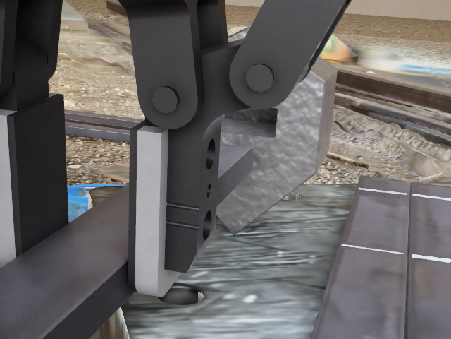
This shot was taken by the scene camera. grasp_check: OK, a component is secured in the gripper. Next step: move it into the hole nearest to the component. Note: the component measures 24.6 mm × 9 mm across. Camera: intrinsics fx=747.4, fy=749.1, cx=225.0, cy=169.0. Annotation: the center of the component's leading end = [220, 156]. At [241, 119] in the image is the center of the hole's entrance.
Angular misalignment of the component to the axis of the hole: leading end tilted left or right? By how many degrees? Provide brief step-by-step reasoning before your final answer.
Leading end at [220, 156]
50 mm back along its center line: [175, 193]
If it were straight, that would be at [179, 192]
The difference has a component of 3.5 px left
At about 3.2 px/mm, that's 3.5 / 3.2 = 1.1 mm
Its rear end leans asin(1.1 / 50) = 1° that way, so its leading end points right
Answer: 1 deg right
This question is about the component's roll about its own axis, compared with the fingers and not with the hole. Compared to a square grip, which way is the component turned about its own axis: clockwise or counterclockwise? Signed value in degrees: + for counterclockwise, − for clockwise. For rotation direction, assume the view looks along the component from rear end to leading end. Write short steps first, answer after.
Across its leading end, its midline runs from [219, 144] to [220, 168]
Square in the fingers, that would run from [221, 144] to [219, 168]
So it's rolled about 6° counterclockwise
Answer: 6
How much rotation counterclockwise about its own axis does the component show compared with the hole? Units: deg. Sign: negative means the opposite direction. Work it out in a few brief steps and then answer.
Across its leading end, its midline runs from [219, 144] to [220, 168]
Matched to the hole, that would run from [221, 144] to [219, 168]
So it's rolled about 6° counterclockwise
Answer: 6
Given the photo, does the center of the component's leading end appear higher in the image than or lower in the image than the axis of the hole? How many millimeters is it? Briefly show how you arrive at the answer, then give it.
Leading end at [220, 156], hole at [241, 119]
Gap along the axis ≈ 22.7 mm
Pushed straight in, it lands at [234, 144]
Its miss has a component of 25.2 px toward the bottom of the picture
Scale that way ≈ 2.53 px/mm
Offset = 25.2 / 2.53 = 10.0 mm
Answer: 10.0 mm lower
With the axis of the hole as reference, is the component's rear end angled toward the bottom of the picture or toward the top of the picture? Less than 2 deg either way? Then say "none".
none
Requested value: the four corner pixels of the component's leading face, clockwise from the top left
[187, 143], [253, 145], [253, 169], [188, 168]
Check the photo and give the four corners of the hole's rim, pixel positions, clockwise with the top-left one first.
[208, 101], [277, 108], [275, 138], [207, 130]
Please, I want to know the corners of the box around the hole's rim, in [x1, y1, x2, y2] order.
[207, 101, 277, 138]
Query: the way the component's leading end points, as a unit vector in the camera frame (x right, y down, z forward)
[0.26, -0.23, 0.94]
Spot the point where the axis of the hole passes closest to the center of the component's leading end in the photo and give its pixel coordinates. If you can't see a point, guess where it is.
[227, 130]
